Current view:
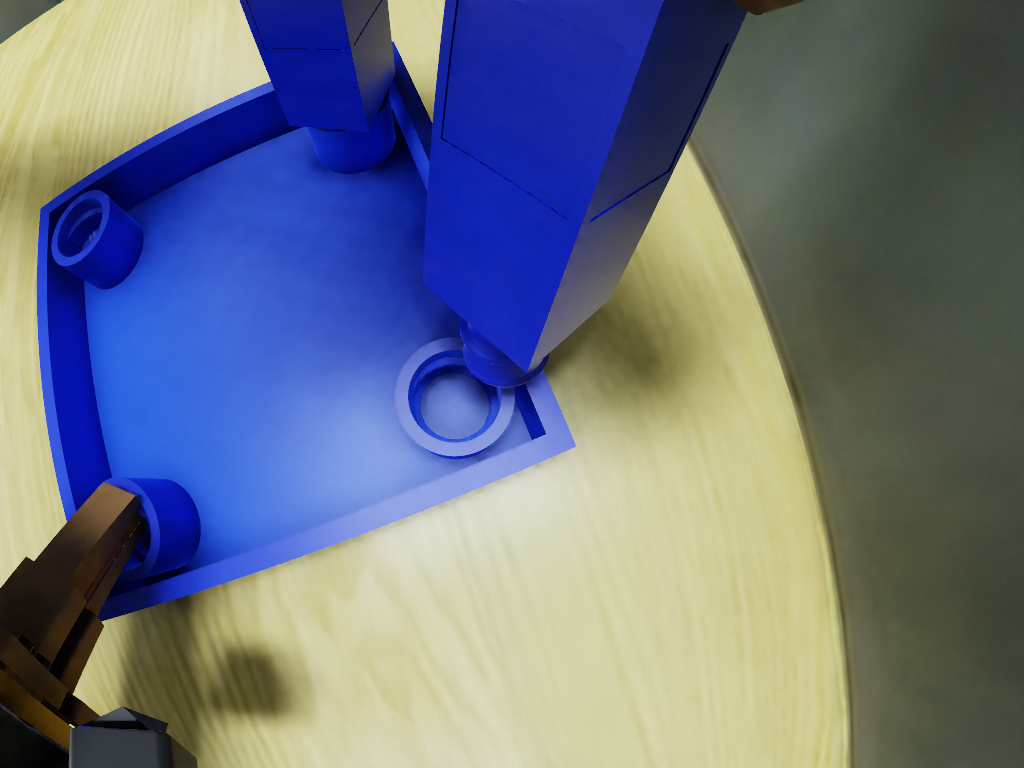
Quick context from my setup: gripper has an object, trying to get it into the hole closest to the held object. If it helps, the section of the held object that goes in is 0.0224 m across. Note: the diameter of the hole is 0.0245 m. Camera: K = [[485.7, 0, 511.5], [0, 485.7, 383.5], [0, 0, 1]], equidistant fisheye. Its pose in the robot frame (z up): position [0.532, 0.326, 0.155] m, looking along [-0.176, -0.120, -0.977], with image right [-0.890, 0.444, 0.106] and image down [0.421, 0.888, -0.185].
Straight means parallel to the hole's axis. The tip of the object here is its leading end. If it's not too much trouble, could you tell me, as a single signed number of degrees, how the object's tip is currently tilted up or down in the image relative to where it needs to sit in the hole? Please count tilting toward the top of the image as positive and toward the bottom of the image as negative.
-20°
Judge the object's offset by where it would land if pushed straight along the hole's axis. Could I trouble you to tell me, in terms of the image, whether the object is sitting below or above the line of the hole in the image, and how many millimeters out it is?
Above, 9.8 mm
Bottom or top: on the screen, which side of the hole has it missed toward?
top
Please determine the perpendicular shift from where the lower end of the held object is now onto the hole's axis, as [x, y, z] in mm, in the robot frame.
[15.0, 3.5, 0.0]
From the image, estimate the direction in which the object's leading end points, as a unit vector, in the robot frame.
[0.21, 0.27, -0.94]
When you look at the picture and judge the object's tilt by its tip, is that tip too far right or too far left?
The tip is too far left.
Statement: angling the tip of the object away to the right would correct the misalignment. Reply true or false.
true
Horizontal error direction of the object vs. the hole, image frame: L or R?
R
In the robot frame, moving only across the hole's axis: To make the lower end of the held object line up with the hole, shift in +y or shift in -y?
+y
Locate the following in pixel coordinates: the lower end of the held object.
(502, 355)
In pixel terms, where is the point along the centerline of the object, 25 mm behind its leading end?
(519, 291)
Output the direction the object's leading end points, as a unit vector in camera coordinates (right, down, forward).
[-0.17, 0.50, 0.85]
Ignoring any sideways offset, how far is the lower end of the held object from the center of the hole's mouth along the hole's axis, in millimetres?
Hard to tell when looking along the axis: probably 0 to 8 mm. A look from the side would help.
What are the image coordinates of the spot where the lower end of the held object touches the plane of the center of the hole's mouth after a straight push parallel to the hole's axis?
(500, 360)
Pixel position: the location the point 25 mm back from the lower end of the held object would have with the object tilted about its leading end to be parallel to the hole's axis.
(512, 325)
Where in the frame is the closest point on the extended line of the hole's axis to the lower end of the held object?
(454, 392)
